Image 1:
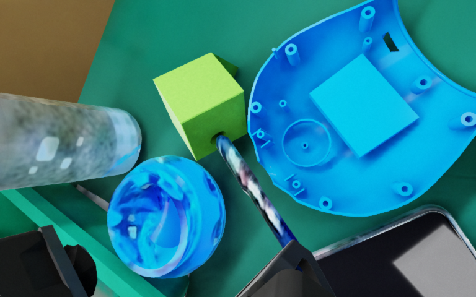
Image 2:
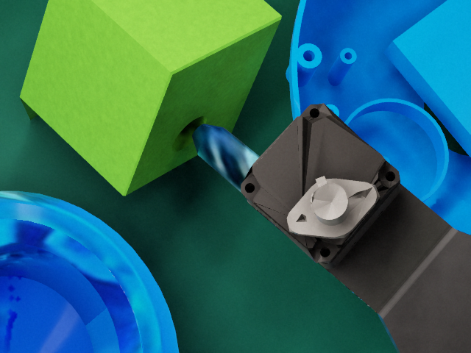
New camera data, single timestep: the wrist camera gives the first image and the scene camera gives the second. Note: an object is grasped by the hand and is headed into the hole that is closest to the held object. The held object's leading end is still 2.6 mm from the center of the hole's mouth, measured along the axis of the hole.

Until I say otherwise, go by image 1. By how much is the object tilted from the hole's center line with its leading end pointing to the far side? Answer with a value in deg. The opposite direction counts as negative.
+6

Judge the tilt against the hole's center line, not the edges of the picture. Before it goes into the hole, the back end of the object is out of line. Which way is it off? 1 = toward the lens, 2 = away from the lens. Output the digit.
1

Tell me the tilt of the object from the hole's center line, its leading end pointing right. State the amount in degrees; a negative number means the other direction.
+1

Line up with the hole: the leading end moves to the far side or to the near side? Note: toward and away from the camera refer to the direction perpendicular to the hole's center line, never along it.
far side

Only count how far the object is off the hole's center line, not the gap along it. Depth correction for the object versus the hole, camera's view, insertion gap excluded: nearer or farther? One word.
farther
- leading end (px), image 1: [219, 137]
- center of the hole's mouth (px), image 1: [218, 137]
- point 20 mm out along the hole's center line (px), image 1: [230, 155]
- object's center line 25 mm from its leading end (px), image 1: [233, 159]
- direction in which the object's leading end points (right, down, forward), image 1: [-0.47, -0.68, 0.56]
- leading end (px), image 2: [198, 130]
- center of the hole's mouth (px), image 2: [189, 134]
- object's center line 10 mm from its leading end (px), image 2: [220, 149]
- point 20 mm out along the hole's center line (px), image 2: [233, 174]
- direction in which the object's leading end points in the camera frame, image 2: [-0.70, -0.59, 0.41]
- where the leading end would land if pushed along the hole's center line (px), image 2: [192, 125]
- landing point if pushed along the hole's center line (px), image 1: [217, 135]
